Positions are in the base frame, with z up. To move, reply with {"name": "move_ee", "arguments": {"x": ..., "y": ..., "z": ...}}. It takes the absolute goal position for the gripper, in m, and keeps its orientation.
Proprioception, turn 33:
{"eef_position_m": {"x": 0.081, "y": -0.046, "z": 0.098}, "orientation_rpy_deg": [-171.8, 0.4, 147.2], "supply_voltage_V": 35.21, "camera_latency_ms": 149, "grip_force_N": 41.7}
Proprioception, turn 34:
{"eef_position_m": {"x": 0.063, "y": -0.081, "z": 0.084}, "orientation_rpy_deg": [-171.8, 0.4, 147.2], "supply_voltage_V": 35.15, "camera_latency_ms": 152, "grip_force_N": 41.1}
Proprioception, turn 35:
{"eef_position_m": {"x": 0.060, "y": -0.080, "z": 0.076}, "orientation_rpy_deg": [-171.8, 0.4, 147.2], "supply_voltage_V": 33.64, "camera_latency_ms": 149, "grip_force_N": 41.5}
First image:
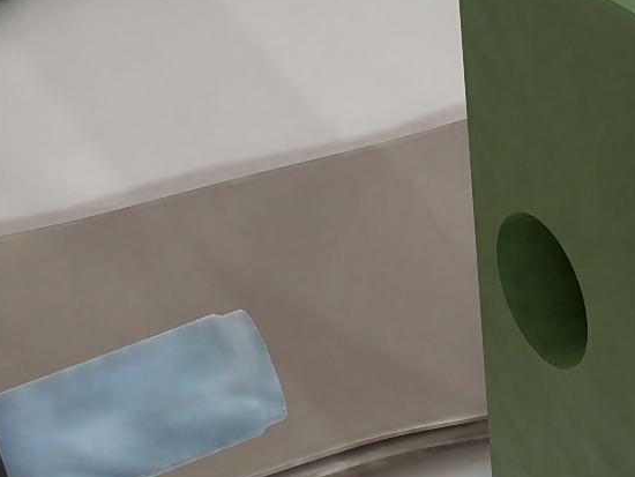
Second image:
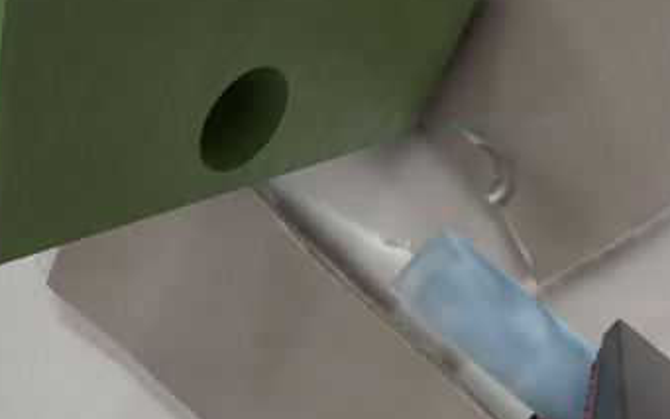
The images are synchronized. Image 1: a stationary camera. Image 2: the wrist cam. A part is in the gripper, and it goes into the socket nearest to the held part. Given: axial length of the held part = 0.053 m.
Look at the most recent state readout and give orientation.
[-171.8, 0.4, 147.2]
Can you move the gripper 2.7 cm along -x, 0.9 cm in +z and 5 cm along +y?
{"name": "move_ee", "arguments": {"x": 0.033, "y": -0.030, "z": 0.085}}
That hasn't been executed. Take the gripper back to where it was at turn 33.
{"name": "move_ee", "arguments": {"x": 0.081, "y": -0.046, "z": 0.098}}
